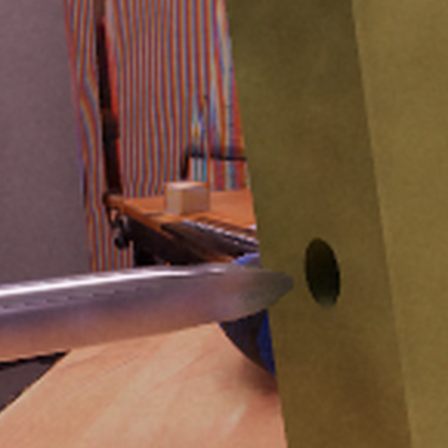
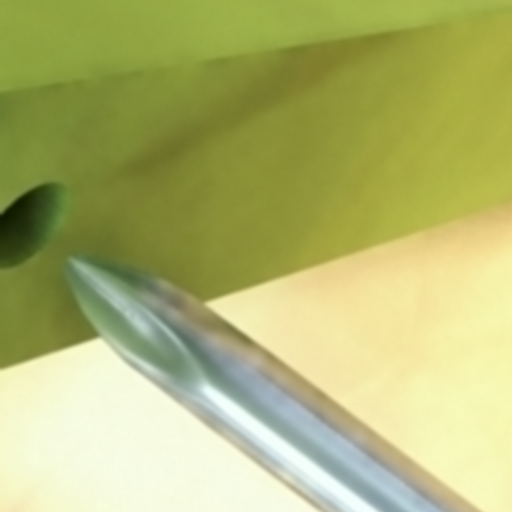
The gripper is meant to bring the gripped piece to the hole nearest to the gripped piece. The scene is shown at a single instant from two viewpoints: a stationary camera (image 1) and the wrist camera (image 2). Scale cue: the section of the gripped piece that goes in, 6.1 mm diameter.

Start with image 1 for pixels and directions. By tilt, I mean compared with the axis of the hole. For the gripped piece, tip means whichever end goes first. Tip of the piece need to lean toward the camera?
Yes
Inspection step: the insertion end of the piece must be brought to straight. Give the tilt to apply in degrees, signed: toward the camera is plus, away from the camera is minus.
3.8°
